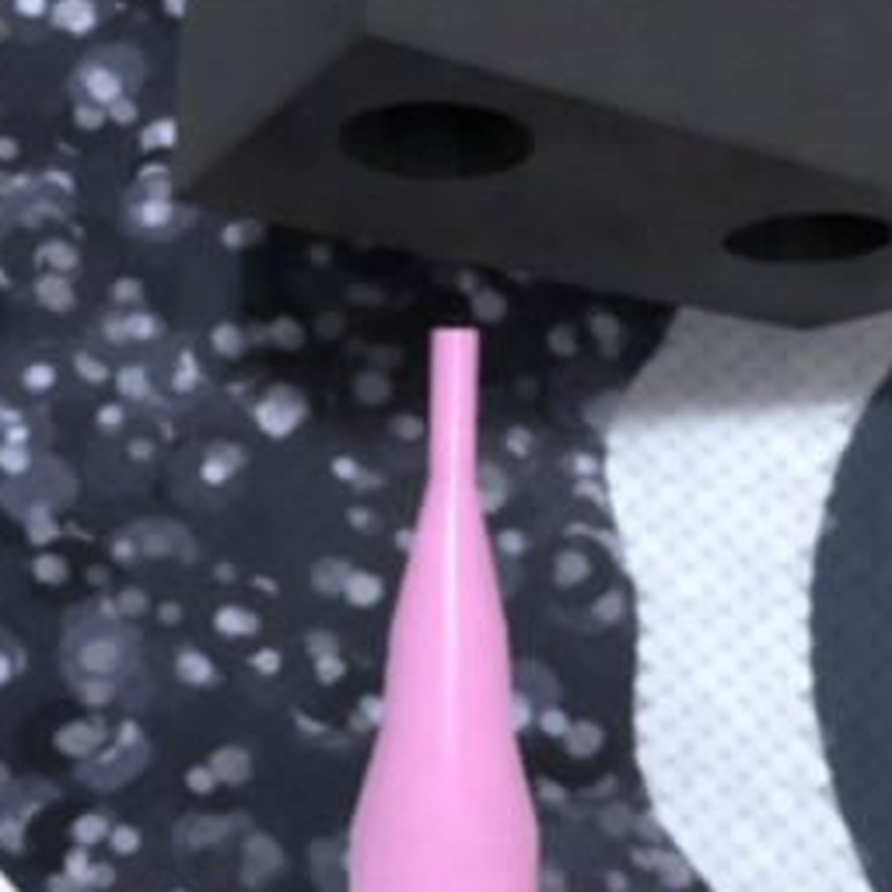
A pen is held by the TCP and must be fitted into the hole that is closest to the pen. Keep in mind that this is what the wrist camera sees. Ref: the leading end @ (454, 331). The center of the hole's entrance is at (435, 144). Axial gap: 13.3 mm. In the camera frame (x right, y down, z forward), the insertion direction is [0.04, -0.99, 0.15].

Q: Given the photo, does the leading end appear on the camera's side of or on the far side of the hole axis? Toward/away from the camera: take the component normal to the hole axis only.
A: Camera's side

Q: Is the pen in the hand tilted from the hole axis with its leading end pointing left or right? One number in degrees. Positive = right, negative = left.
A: -0.9

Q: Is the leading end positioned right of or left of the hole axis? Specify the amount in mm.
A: 2 mm right

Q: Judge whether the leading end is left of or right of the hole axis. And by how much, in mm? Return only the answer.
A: 2 mm right

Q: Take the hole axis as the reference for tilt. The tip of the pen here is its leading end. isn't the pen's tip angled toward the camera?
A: yes

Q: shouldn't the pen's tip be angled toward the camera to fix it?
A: no

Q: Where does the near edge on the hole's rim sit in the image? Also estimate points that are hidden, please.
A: (435, 101)

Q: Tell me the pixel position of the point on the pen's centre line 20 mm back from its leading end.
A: (448, 661)

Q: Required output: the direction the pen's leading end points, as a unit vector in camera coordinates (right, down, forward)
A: [0.02, -1.00, 0.05]

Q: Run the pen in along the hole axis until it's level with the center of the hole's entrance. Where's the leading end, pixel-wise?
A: (461, 125)

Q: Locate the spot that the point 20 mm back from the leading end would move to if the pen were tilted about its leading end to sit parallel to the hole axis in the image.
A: (443, 664)

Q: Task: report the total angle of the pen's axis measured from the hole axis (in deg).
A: 5.8
